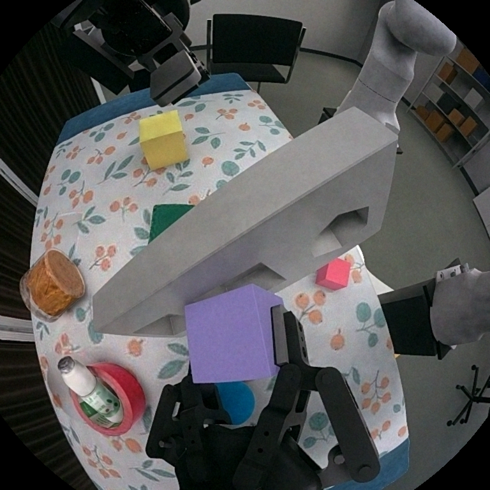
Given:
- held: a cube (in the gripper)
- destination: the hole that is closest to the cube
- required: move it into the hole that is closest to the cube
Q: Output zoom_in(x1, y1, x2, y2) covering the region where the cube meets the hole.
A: zoom_in(150, 200, 360, 410)
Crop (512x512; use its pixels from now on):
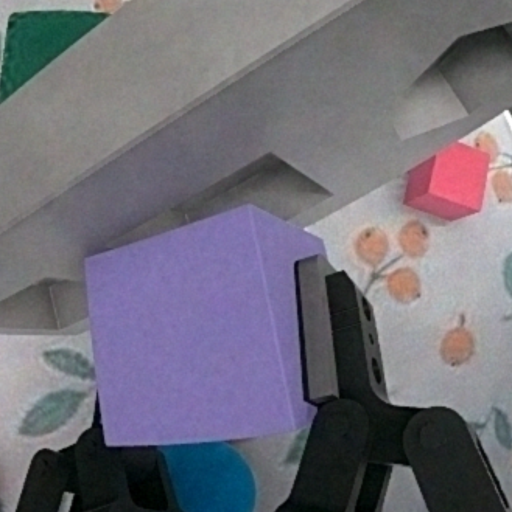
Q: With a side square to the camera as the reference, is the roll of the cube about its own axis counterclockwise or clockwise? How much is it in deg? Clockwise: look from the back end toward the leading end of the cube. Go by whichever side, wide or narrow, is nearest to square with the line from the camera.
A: 28.9° counterclockwise
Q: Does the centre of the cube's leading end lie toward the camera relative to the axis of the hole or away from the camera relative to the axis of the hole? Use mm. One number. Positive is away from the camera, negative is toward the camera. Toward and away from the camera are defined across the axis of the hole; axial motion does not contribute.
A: 3.3
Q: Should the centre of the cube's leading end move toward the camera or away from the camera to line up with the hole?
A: Toward
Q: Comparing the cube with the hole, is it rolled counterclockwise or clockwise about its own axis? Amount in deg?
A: 0.2° counterclockwise
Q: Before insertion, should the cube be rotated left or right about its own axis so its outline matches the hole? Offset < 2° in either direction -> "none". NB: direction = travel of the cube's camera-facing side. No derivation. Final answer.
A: none
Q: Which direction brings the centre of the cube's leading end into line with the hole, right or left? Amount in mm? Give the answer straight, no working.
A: 7.6 mm right
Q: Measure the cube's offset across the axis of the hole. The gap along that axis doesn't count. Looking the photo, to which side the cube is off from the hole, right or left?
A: Left
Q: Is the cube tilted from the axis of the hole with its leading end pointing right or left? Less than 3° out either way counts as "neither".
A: Right
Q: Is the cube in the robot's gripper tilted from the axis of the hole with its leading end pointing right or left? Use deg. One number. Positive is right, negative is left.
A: 9.7
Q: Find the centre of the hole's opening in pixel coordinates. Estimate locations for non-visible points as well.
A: (228, 220)
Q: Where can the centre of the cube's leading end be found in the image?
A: (211, 250)
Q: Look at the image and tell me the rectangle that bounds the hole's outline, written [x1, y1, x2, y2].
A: [101, 151, 334, 264]
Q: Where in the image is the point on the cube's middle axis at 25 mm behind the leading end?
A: (226, 337)
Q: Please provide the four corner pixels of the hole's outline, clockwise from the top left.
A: (101, 246), (269, 151), (334, 194), (202, 264)
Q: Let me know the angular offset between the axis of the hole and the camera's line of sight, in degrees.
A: 70.8
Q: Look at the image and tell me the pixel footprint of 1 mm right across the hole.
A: 3.6
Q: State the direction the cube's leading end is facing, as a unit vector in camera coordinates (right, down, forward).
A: [-0.17, -0.84, 0.51]
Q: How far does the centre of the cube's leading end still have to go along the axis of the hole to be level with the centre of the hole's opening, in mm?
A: 5.5 mm
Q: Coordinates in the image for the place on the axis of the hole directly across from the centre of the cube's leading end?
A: (235, 237)
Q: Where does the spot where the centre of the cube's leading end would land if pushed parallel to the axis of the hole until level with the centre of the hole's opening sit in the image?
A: (204, 232)
